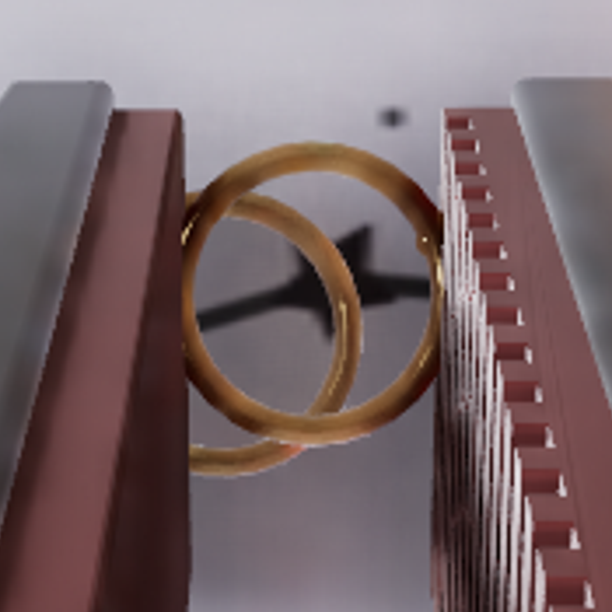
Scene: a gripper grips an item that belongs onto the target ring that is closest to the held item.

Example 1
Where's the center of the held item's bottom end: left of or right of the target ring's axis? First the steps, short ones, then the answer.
Leading end at (320, 291), target ring at (218, 324)
Gap along the axis ≈ 4.2 mm
Pushed straight on, it lands at (310, 296)
Its miss has a component of 91.7 px right
Scale that way ≈ 22.42 px/mm
Offset = 91.7 / 22.42 = 4.1 mm
Final answer: right
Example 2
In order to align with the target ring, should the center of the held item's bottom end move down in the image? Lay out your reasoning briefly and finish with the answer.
Leading end at (320, 291), target ring at (218, 324)
Gap along the axis ≈ 4.2 mm
Pushed straight on, it lands at (310, 296)
Its miss has a component of 28.8 px up in the image
Scale that way ≈ 23.1 px/mm
Offset = 28.8 / 23.1 = 1.2 mm
Final answer: yes
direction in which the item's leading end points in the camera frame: [0.02, -0.24, 0.97]
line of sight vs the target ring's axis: 4°
